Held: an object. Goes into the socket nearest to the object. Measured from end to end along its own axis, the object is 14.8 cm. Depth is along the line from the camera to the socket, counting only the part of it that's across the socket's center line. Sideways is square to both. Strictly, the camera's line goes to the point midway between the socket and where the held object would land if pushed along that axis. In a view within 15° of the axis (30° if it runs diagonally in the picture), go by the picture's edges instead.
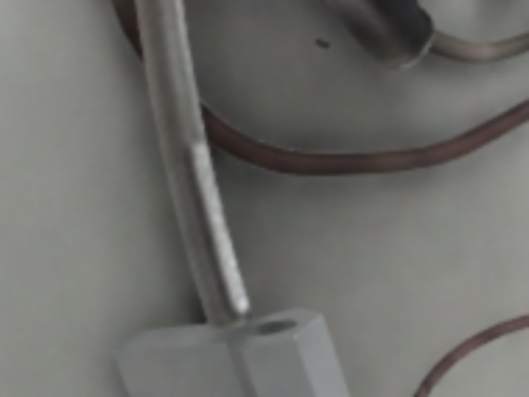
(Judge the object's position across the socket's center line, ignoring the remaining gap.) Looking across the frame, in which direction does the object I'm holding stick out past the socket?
To the left.

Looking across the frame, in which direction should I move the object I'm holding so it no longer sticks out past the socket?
To the right.

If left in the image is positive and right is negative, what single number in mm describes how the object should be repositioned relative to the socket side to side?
-7.2 mm
